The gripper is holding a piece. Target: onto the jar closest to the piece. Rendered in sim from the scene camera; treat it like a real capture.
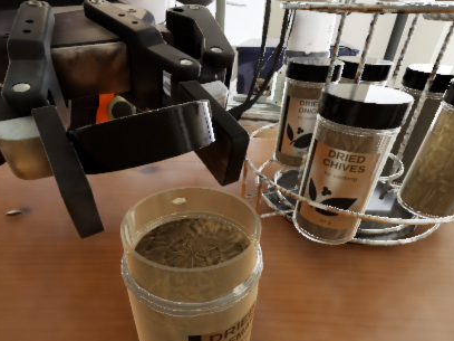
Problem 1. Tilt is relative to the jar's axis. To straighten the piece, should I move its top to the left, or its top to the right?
Top to the right
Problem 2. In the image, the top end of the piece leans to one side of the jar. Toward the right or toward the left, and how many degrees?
Toward the left, 11°
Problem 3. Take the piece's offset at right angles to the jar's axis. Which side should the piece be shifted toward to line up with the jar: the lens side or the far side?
the lens side
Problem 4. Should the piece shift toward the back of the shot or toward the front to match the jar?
Toward the front
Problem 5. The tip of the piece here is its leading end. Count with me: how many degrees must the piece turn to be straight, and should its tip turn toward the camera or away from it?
16 degrees, away from the camera.
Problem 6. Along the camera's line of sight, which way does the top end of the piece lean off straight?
Away from the camera
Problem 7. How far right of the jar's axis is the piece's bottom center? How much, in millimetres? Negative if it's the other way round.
-11.0
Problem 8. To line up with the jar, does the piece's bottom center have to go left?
No
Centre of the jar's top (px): x=191, y=220
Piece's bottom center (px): x=150, y=154
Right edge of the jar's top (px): x=259, y=215
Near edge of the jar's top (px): x=200, y=272
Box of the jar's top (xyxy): [120, 186, 262, 271]
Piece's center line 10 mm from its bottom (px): x=141, y=122
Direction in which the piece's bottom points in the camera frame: [0.21, 0.91, 0.35]
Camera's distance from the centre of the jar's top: 8.3 cm
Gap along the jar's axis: 11.2 mm
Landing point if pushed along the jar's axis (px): x=153, y=183
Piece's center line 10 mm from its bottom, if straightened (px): x=146, y=123
